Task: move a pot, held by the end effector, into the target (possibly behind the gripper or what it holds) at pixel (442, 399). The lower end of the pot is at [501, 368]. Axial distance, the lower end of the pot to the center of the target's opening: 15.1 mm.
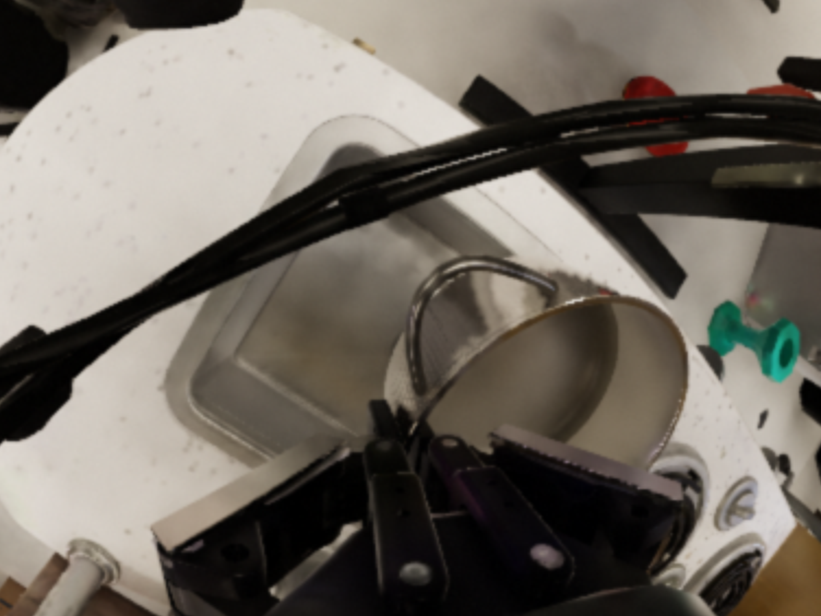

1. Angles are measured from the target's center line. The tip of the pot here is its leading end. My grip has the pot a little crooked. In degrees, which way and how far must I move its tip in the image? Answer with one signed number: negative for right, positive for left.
-6°

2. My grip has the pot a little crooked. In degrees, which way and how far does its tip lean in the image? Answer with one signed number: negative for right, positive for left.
6°

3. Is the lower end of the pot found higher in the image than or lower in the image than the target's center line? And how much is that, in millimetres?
higher, 22.0 mm

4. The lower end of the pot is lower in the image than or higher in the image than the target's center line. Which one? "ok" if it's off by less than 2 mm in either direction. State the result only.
higher

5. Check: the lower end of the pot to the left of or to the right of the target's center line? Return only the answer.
right

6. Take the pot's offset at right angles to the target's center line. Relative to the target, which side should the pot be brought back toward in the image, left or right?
Left

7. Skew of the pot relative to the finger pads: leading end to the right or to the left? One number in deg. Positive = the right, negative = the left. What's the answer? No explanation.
-2

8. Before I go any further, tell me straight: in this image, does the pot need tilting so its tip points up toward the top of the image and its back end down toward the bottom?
No

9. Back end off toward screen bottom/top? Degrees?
Toward screen bottom, 14°

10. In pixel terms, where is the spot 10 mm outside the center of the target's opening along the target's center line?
[446, 406]

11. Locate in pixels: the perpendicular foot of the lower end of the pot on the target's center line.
[448, 411]

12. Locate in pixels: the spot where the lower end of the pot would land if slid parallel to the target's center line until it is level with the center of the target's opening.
[491, 358]
